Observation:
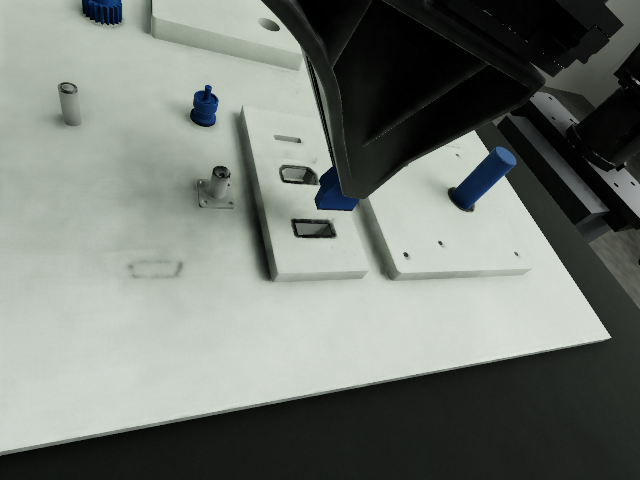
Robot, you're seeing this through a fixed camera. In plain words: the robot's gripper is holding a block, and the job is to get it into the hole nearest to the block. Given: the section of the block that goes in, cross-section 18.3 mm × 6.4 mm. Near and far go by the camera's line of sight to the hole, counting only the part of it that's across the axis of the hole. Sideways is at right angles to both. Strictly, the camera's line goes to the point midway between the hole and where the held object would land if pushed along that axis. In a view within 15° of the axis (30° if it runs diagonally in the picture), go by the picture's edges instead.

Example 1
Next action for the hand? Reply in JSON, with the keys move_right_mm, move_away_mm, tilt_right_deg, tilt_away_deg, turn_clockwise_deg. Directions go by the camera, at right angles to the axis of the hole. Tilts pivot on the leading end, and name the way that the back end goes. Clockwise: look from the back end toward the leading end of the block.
{"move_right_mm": -1.9, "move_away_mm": -1.5, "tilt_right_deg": 2, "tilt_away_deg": 0, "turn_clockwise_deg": -1}
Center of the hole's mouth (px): (314, 228)
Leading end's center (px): (333, 205)
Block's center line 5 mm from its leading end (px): (337, 198)
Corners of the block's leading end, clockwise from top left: (314, 198), (348, 201), (352, 211), (317, 209)
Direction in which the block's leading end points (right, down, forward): [-0.34, 0.57, 0.74]
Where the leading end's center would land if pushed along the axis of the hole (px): (318, 228)
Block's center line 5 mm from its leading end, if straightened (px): (337, 198)
